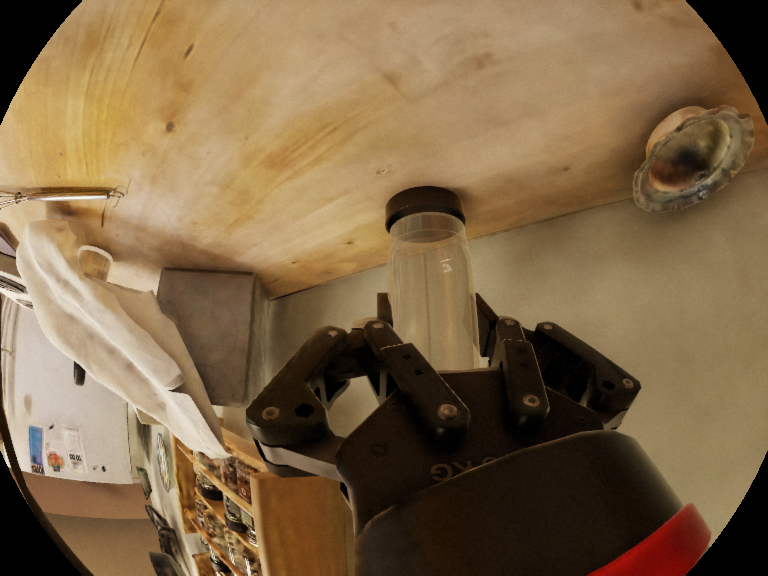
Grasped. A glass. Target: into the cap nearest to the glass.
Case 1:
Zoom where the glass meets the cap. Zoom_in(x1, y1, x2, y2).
zoom_in(260, 140, 530, 410)
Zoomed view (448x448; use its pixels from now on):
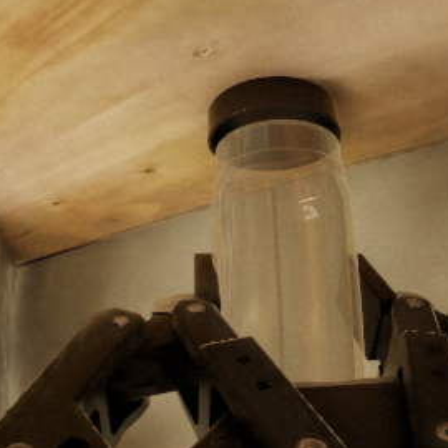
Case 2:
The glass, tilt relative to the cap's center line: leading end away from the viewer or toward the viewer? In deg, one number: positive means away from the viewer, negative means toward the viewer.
-0.3
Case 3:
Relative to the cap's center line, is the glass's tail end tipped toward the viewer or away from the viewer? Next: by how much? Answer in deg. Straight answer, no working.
away, 0.3 degrees
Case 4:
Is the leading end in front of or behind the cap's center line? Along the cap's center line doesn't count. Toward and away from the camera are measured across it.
in front
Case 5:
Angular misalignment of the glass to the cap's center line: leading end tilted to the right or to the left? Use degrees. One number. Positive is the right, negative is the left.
0.6
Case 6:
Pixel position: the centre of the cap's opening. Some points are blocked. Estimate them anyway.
(274, 142)
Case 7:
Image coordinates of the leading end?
(277, 152)
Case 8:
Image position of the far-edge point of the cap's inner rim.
(277, 170)
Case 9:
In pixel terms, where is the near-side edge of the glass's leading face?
(274, 119)
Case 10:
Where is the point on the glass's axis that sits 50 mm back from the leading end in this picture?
(286, 289)
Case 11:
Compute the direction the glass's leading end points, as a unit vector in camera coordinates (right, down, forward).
[-0.01, -0.96, 0.30]
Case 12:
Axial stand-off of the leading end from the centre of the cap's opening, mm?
8 mm
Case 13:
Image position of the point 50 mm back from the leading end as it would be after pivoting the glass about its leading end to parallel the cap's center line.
(287, 289)
